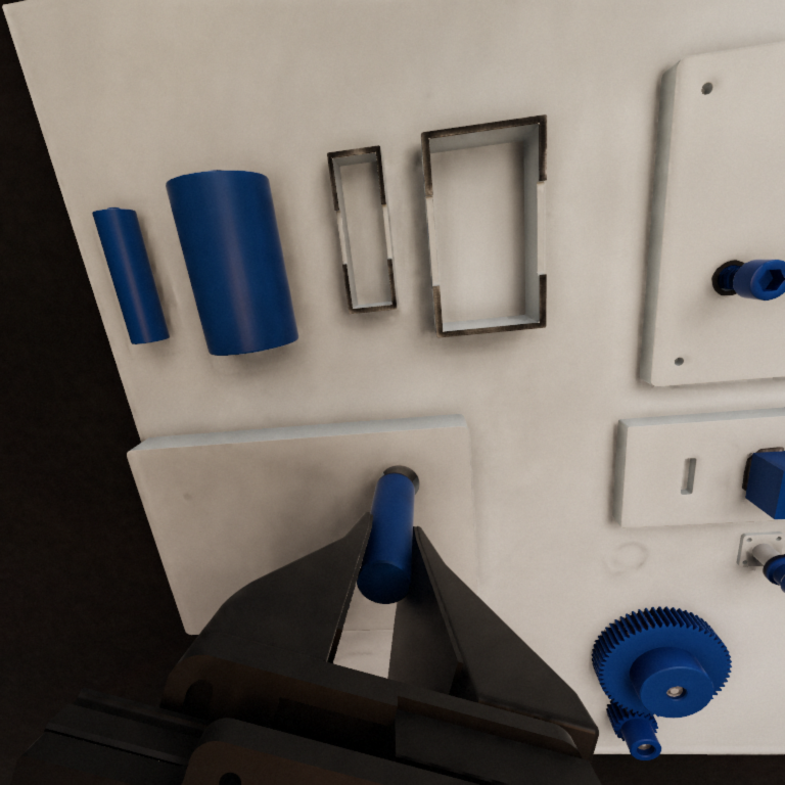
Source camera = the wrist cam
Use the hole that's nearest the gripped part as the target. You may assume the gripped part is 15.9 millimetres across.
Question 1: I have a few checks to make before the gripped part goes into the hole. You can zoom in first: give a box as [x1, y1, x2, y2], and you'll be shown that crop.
[270, 400, 490, 620]
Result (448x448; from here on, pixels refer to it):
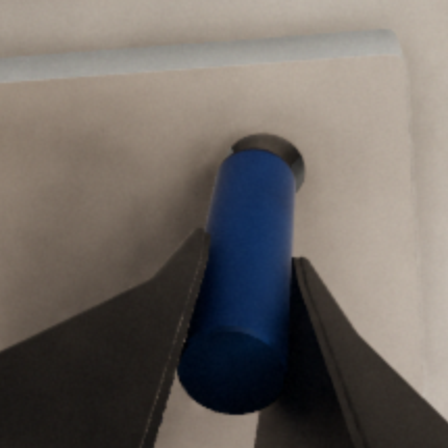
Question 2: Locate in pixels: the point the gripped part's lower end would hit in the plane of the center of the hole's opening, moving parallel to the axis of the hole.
[258, 153]
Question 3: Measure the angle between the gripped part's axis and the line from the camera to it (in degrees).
32 degrees
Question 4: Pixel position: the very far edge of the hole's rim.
[260, 205]
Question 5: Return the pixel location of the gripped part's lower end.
[255, 182]
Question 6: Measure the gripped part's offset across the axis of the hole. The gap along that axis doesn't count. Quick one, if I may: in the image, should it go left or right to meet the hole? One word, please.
right
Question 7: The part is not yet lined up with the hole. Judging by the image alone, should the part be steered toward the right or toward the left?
Toward the right
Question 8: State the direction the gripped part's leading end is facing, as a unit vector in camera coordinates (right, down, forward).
[0.07, -0.32, 0.94]
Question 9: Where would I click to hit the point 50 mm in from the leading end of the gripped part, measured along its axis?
[231, 372]
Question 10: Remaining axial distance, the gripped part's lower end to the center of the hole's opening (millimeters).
11 mm
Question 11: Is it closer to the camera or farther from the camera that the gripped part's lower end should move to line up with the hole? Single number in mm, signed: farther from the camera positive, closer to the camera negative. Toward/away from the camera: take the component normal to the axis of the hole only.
4
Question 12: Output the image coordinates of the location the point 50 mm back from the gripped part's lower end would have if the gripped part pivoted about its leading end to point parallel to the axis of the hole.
[233, 369]
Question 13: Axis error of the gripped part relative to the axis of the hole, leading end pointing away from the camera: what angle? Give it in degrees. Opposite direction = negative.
-1
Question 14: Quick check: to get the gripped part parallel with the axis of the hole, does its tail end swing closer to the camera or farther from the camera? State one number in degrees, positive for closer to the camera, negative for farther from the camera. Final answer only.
1
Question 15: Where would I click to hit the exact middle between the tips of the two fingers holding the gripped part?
[246, 279]
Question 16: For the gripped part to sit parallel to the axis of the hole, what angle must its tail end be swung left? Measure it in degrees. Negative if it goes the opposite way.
0
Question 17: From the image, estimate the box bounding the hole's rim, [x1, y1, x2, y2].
[223, 134, 304, 206]
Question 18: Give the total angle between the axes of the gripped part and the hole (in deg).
1 degree
